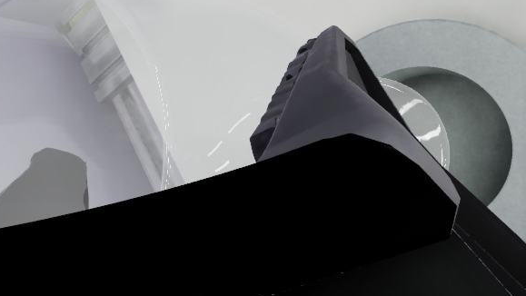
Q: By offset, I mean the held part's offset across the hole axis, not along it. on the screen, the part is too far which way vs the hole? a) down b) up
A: a
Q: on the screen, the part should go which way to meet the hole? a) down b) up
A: b
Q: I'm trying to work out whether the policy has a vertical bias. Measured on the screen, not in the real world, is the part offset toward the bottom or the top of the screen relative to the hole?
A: Bottom
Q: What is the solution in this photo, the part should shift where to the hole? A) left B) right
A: B
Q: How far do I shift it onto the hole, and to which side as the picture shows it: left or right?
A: 22 mm to the right
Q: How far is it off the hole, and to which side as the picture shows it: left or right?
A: 22 mm to the left
